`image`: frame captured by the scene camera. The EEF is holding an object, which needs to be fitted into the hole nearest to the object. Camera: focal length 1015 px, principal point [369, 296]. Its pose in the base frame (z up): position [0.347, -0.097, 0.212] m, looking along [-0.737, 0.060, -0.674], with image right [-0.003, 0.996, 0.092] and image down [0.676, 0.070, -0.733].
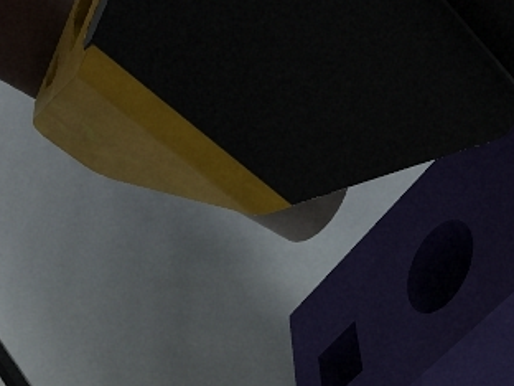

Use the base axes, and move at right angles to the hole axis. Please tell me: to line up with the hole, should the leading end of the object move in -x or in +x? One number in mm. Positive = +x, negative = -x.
0.4
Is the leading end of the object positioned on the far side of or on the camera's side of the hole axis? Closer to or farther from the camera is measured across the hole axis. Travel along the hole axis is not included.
Camera's side
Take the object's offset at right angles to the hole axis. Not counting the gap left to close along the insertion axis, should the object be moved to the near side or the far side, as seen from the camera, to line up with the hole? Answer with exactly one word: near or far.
far
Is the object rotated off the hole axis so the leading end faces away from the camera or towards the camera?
Away
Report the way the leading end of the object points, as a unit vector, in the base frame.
[-0.14, 0.79, -0.60]
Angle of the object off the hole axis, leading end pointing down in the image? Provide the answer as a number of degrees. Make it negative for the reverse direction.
5
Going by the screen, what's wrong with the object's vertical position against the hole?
It's high
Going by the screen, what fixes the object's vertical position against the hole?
Bring it lower
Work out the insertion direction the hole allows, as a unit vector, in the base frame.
[-0.15, 0.84, -0.52]
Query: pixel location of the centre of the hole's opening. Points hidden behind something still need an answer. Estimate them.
[439, 266]
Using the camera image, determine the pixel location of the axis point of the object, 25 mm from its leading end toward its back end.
[208, 131]
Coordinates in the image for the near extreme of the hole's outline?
[465, 278]
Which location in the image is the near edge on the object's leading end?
[342, 208]
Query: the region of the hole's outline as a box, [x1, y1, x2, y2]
[407, 219, 472, 313]
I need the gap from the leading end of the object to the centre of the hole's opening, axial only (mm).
31.6
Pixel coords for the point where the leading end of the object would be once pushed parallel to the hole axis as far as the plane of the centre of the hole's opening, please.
[445, 257]
